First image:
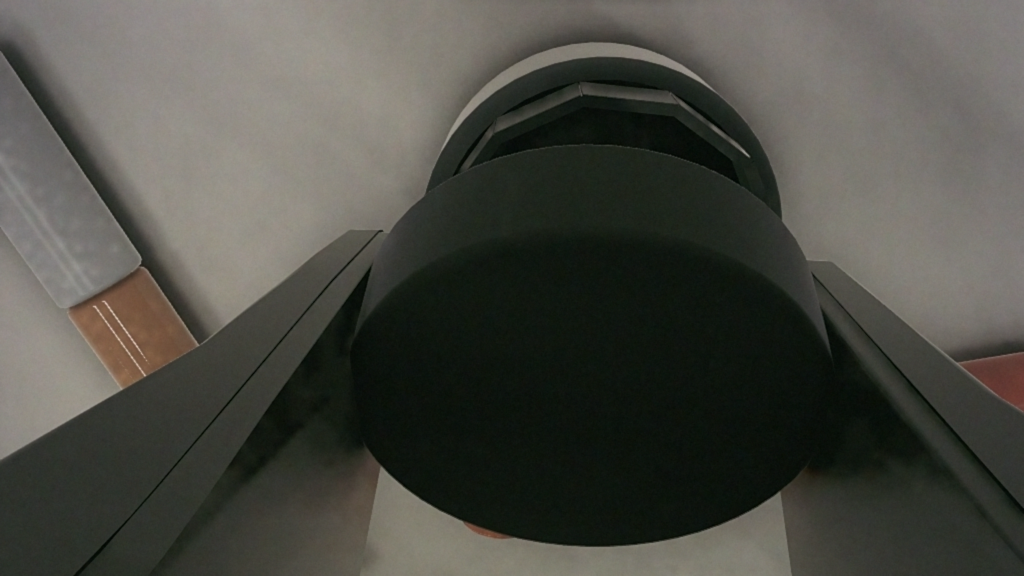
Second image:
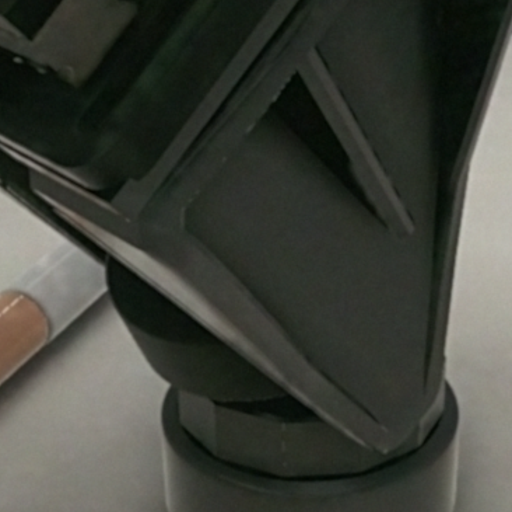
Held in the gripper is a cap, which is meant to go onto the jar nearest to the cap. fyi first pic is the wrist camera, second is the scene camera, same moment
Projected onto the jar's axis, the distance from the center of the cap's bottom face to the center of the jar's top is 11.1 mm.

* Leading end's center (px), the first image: (586, 324)
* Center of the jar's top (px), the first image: (606, 271)
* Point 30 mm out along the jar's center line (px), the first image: (629, 386)
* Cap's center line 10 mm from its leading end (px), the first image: (585, 396)
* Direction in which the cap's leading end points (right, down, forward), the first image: [0.07, -0.69, 0.72]
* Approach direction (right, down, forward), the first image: [0.03, -0.35, 0.93]
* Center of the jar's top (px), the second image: (309, 346)
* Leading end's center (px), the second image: (285, 280)
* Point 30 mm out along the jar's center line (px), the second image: (308, 166)
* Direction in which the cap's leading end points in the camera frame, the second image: [0.33, 0.71, 0.63]
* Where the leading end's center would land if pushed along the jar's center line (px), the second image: (286, 344)
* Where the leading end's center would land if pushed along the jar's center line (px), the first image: (581, 288)
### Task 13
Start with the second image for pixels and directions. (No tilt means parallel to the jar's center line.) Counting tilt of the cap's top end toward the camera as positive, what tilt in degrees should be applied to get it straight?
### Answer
-13.0°
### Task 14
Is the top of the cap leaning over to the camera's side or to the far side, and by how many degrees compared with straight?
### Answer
To the camera's side, 13.0 degrees.
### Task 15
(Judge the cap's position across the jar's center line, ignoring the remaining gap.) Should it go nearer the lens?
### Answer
Yes
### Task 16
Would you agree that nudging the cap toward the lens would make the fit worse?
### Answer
No
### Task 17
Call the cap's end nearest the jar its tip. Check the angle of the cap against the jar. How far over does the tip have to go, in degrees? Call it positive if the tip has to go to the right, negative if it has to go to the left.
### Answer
-18.9°
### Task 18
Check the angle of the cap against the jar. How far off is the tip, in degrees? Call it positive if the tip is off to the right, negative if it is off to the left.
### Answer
+18.9°
